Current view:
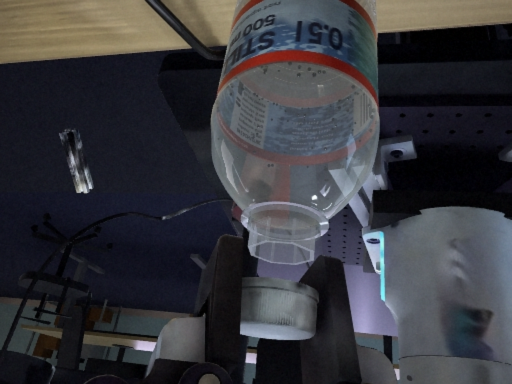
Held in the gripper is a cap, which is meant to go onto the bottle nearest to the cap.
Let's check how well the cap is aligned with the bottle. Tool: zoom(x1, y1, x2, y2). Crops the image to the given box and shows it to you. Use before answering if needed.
zoom(210, 190, 360, 340)
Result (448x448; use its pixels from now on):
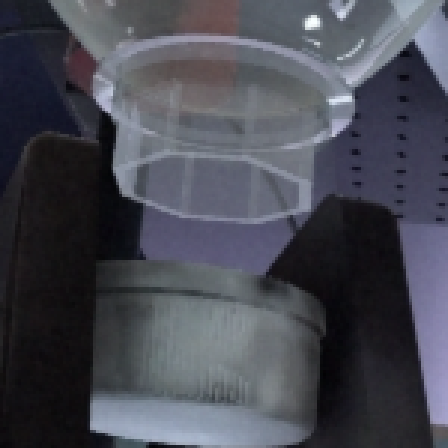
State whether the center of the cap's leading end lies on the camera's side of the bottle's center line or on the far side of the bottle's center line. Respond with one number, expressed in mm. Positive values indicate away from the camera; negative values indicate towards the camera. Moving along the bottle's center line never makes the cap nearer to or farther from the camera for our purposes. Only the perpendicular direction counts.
-6
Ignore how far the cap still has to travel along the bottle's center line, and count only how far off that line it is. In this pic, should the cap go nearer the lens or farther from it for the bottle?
Farther
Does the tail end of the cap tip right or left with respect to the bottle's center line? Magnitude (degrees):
Right, 1.3°
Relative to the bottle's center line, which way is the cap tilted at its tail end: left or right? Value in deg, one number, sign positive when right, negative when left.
+1.3
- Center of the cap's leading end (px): (183, 300)
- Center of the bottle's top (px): (212, 189)
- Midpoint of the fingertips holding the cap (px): (184, 213)
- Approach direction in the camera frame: [0.13, -0.88, 0.47]
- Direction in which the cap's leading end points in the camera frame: [0.10, -0.88, 0.47]
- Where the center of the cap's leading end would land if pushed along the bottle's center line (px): (198, 168)
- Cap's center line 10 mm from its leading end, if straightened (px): (172, 401)
